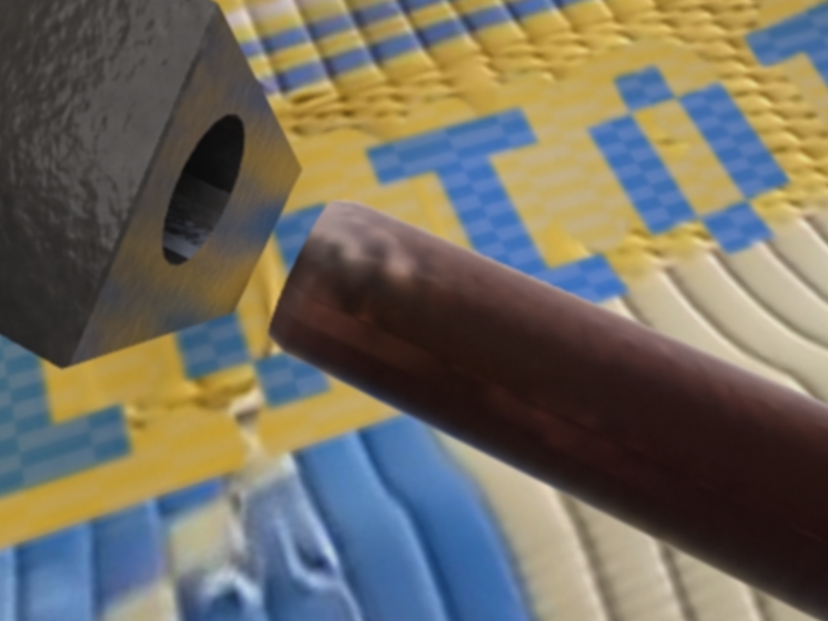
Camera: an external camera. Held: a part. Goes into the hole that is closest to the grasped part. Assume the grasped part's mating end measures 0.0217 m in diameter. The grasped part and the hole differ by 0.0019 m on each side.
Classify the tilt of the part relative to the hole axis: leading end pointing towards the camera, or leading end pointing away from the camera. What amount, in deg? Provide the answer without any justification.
1° away
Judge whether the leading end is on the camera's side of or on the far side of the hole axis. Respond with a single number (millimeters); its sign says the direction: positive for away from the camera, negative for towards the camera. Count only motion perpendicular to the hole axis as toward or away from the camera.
-11.5
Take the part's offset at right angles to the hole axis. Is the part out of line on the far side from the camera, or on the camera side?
On the camera side, 11.5 mm.
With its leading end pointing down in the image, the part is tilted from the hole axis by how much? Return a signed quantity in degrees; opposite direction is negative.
1
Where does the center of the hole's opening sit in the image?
(206, 193)
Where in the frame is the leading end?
(302, 270)
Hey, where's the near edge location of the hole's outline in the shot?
(178, 177)
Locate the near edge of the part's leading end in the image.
(290, 267)
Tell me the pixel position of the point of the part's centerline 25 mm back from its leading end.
(481, 354)
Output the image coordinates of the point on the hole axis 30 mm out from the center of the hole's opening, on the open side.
(376, 275)
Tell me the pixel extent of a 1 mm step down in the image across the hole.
6.3
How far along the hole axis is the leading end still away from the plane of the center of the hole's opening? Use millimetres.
20.5 mm
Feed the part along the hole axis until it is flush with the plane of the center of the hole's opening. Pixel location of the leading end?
(170, 205)
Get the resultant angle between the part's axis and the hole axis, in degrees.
2
